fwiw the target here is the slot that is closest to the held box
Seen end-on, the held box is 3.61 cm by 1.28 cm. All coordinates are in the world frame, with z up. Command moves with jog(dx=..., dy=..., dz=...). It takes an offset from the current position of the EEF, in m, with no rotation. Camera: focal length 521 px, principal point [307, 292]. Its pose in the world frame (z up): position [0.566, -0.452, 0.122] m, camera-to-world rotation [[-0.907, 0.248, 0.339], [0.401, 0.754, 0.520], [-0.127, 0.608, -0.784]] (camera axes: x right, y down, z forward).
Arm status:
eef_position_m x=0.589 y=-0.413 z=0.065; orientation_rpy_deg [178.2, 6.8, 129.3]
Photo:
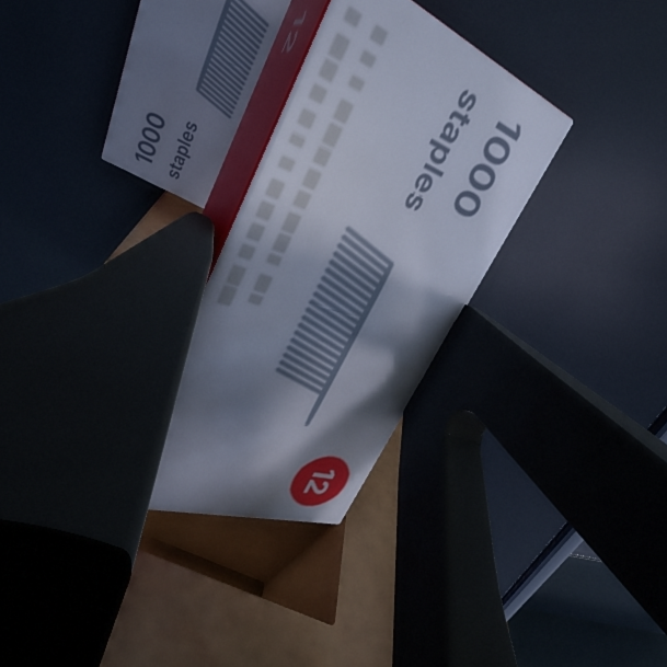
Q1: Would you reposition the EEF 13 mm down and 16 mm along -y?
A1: jog(dx=0.000, dy=-0.016, dz=-0.013)
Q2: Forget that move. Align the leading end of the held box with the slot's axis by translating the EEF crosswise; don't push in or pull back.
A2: jog(dx=-0.002, dy=0.002, dz=0.001)
